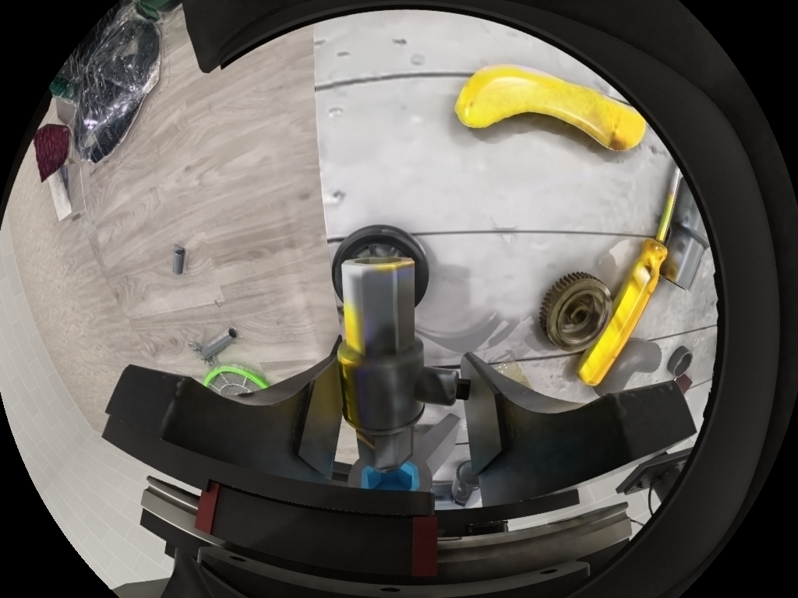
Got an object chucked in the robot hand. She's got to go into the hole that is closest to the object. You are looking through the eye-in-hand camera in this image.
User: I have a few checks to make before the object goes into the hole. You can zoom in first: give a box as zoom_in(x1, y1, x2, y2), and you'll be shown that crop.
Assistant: zoom_in(220, 280, 510, 570)
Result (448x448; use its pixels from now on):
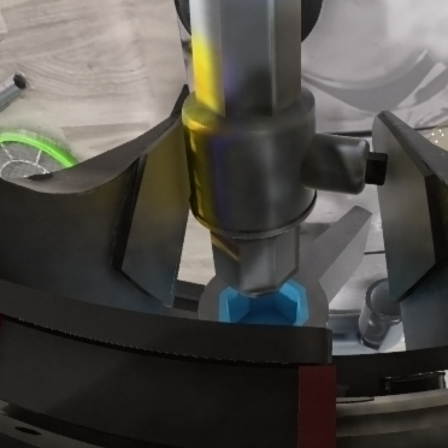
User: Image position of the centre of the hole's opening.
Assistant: (263, 306)
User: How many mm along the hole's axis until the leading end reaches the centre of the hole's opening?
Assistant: 27.1 mm
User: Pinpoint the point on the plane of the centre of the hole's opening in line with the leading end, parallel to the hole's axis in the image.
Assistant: (259, 311)
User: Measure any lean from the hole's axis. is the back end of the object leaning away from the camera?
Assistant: yes
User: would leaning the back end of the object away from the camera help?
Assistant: no
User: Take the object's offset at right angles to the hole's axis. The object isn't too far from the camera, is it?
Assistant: No, it isn't.
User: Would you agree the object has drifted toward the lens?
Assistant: Yes
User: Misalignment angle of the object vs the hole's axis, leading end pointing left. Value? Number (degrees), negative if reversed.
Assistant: -1
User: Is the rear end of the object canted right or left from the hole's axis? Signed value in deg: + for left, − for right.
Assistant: 1
